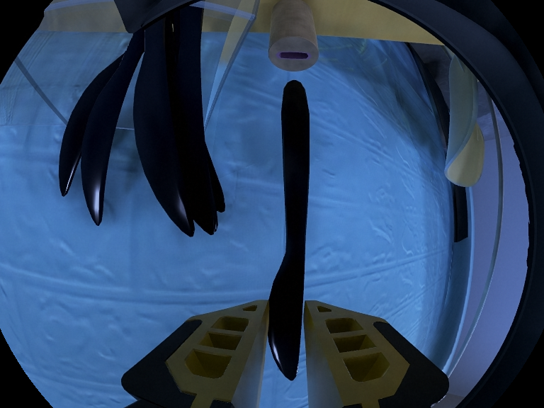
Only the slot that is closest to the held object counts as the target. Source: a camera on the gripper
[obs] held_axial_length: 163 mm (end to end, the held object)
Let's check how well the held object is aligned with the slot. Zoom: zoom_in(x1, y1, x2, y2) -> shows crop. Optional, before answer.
zoom_in(220, 20, 360, 160)
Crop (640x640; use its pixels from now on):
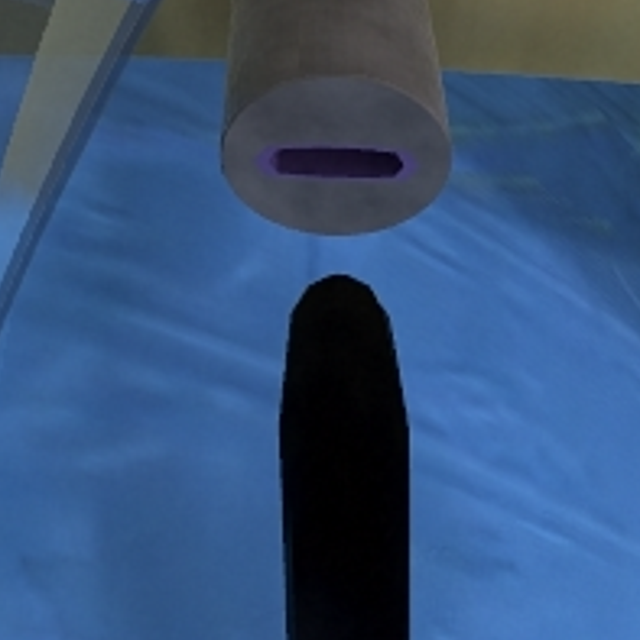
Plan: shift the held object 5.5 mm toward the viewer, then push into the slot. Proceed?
Not yet. Swing the held object's back end 4° toward the viewer, pivoting on its leading end. Then make that move, and slide it straight in.
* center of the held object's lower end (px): (340, 281)
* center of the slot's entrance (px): (336, 162)
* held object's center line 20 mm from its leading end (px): (340, 424)
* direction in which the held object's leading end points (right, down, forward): [0.04, -1.00, 0.06]
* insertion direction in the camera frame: [0.04, -0.99, 0.13]
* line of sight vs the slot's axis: 41°
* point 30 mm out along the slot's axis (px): (341, 346)
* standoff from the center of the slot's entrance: 15.7 mm
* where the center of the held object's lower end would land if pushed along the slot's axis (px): (337, 193)
